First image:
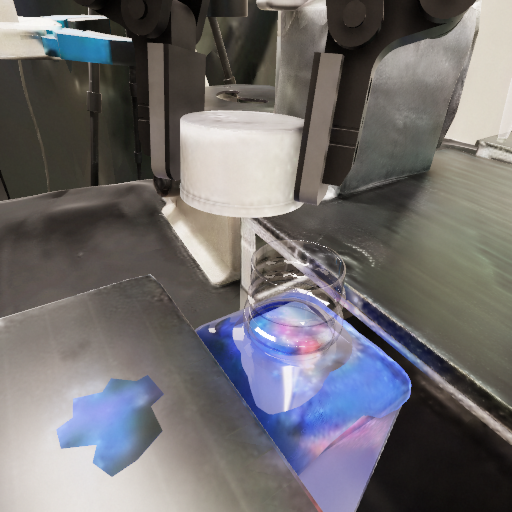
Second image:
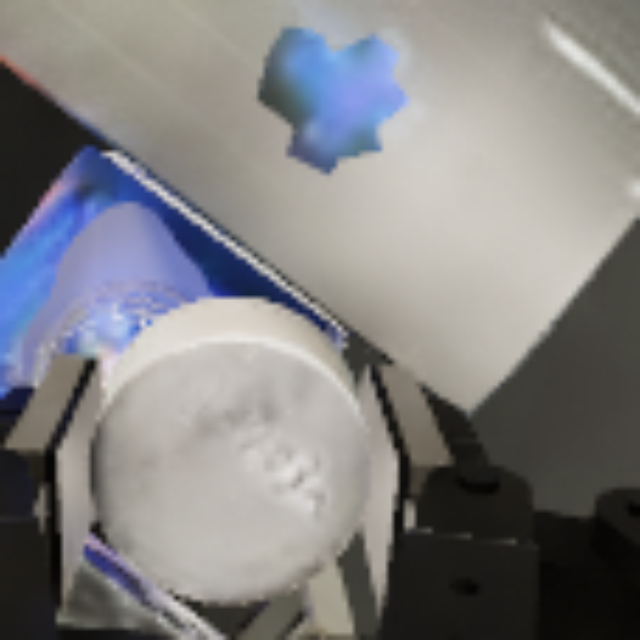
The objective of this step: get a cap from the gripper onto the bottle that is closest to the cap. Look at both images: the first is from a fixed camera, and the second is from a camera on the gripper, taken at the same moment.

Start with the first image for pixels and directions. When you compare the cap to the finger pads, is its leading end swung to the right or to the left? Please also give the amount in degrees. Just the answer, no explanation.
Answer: Right, 1°
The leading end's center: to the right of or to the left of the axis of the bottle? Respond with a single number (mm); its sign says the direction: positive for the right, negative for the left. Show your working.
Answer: Leading end at (243, 194), bottle at (297, 261)
Gap along the axis ≈ 23.4 mm
Pushed straight on, it lands at (242, 253)
Its miss has a component of 55.5 px to the left
Scale that way ≈ 2.77 px/mm
Offset = 55.5 / 2.77 = 20.0 mm
Answer: -20.0
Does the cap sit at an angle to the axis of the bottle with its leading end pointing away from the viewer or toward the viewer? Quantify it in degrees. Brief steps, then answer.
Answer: If it were straight, the cap would be seen about 66° from end-on
It's seen about 71° from end-on
Its back end leans 71 - 66 = 5° away from the viewer, so its leading end points toward the viewer
Answer: Toward, 5°
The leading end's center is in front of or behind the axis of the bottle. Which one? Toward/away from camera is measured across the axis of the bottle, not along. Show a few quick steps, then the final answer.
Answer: The first image: leading end at (243, 194), bottle at (297, 261)
The second image: leading end at (231, 424), bottle at (120, 405)
Let g be the gap along the axis, d the offset away from the first image's camera, and s the offset to the right in the first image
s ≈ -20.0 mm
In the first image it looks 20.0 mm out along the axis: 0.83 g + 0.55 d + 0.05 s = 20.0
In the second image it looks 16.7 mm across the axis (right is positive): 0.68 d - 0.73 s = 16.7
Solving: g = 23.3 mm, d = 3.1 mm
Answer: Behind
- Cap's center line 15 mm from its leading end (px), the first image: (244, 147)
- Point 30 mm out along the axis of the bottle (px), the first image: (306, 181)
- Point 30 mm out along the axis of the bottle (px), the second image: (97, 447)
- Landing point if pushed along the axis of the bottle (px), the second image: (232, 394)
